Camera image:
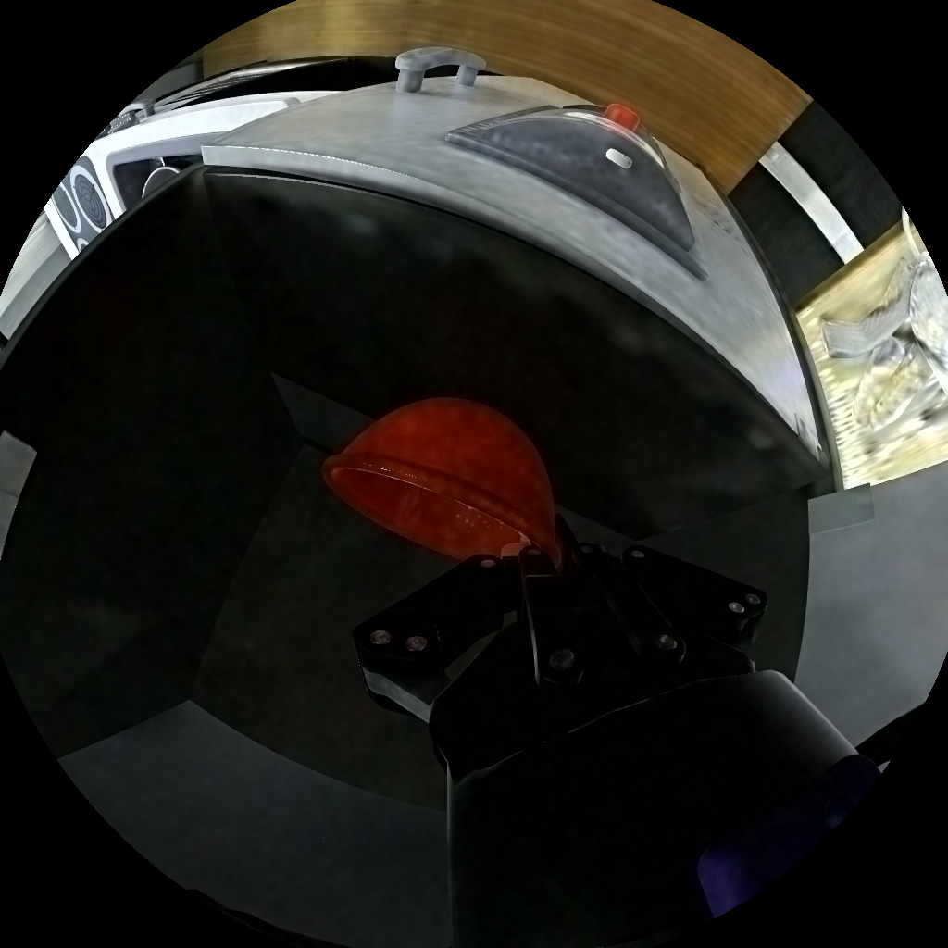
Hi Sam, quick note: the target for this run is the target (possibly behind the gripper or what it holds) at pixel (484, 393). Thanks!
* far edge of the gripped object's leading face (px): (463, 456)
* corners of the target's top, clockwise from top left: (200, 172), (831, 476), (635, 541), (269, 371)
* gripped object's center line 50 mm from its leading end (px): (436, 526)
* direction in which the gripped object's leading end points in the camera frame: [0.34, -0.86, 0.38]
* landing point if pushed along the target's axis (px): (477, 426)
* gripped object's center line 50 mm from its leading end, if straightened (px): (433, 525)

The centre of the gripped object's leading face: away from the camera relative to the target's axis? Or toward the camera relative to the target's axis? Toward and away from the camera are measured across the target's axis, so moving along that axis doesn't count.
away

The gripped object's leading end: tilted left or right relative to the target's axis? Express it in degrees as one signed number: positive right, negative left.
-1
